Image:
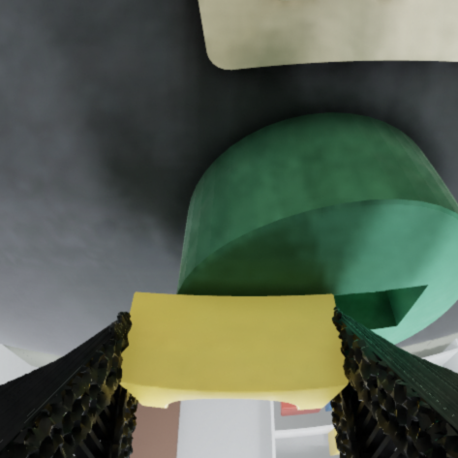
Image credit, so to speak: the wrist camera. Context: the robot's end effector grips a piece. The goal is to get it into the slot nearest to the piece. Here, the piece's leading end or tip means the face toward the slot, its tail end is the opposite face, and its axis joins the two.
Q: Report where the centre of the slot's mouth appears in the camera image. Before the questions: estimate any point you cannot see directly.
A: [335, 316]

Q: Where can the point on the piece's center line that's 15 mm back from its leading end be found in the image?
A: [233, 360]

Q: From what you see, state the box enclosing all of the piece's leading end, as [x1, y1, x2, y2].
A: [134, 290, 333, 332]

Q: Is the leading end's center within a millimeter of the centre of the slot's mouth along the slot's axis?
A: Yes

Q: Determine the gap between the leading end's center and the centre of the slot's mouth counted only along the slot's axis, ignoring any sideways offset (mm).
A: 0.5

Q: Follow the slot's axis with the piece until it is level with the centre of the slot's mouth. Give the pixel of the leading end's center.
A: [233, 315]

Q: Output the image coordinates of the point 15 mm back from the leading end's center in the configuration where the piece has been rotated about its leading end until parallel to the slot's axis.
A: [233, 360]

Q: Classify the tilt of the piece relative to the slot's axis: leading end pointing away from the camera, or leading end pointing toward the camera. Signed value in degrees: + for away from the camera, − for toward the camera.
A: 0

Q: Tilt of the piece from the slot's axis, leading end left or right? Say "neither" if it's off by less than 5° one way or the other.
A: neither

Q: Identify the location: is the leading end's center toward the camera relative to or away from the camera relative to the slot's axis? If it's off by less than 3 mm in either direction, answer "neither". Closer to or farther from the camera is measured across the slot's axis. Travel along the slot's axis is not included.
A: Toward

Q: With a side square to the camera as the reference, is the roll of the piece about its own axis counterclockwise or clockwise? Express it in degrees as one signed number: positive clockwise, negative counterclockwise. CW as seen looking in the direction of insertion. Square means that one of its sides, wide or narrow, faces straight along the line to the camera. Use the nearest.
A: 0

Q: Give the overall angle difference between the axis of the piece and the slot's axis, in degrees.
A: 1
